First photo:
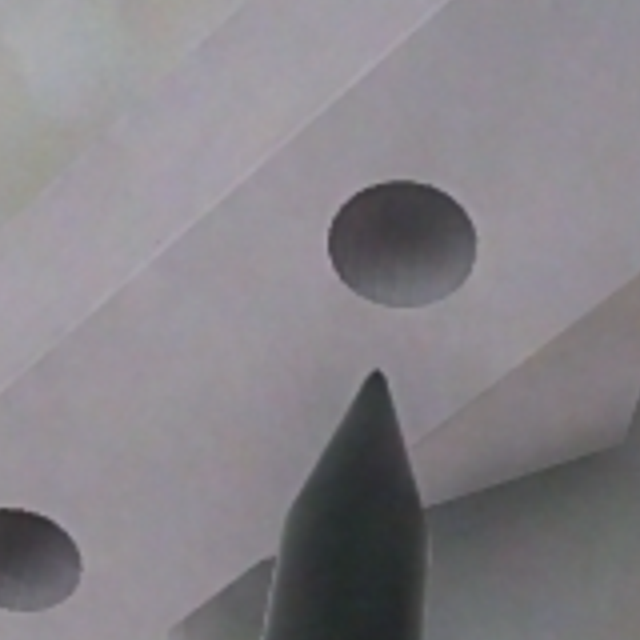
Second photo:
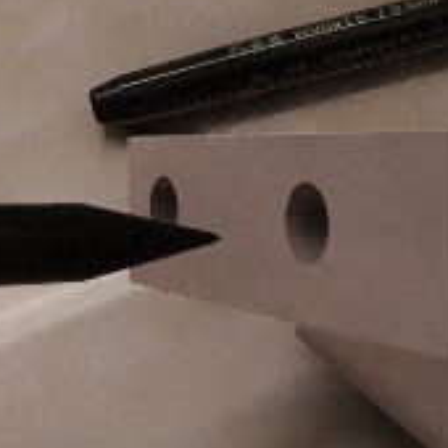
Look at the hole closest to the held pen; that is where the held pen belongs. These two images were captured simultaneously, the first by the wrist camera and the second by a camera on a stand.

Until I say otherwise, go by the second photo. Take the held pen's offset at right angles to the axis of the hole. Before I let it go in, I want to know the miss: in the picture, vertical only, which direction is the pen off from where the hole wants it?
Down
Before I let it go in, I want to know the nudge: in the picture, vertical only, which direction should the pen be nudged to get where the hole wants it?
Up
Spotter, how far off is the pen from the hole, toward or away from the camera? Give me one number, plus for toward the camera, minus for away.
-3 mm
